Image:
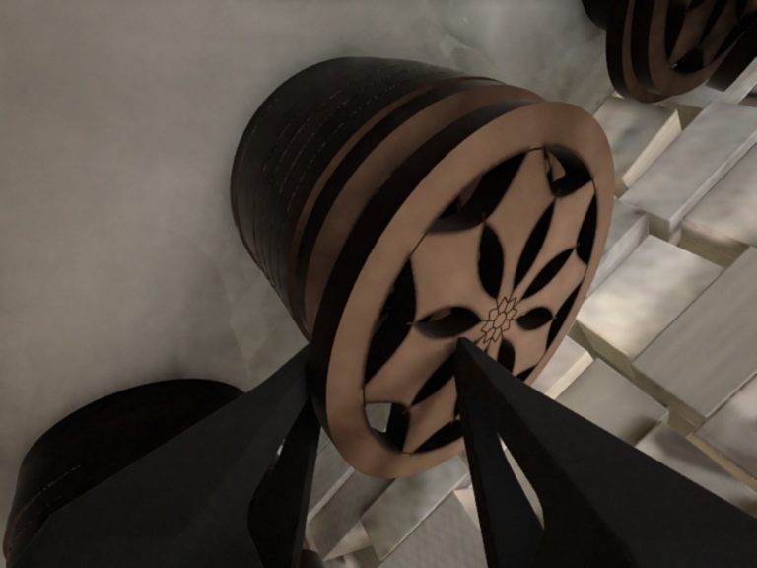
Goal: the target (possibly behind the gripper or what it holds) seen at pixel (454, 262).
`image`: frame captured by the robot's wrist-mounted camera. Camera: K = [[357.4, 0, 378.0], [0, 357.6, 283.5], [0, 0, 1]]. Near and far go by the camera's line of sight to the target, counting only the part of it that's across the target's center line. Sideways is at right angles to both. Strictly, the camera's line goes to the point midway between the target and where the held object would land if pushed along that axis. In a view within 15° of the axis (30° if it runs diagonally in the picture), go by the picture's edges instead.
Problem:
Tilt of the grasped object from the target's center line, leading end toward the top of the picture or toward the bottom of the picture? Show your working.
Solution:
Leading end at [478, 307]
10 mm back along its center line: [500, 320]
If it were straight, that would be at [497, 324]
The difference has a component of 4.5 px toward the top of the picture
At about 2.9 px/mm, that's 4.5 / 2.9 = 1.6 mm
Its tail end leans asin(1.6 / 10) = 9° that way, so its leading end points toward the bottom of the picture
=> Down

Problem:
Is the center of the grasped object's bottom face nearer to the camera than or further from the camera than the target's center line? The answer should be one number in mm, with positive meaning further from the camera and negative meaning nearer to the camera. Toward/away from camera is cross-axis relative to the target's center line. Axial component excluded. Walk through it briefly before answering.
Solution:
Leading end at [478, 307], target at [454, 262]
Gap along the axis ≈ 26.9 mm
Pushed straight on, it lands at [433, 269]
Its miss has a component of 12.1 px nearer to the camera
Scale that way ≈ 1.4 px/mm
Offset = 12.1 / 1.4 = 8.6 mm
=> -8.6
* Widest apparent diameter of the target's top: 340 px
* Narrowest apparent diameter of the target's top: 204 px
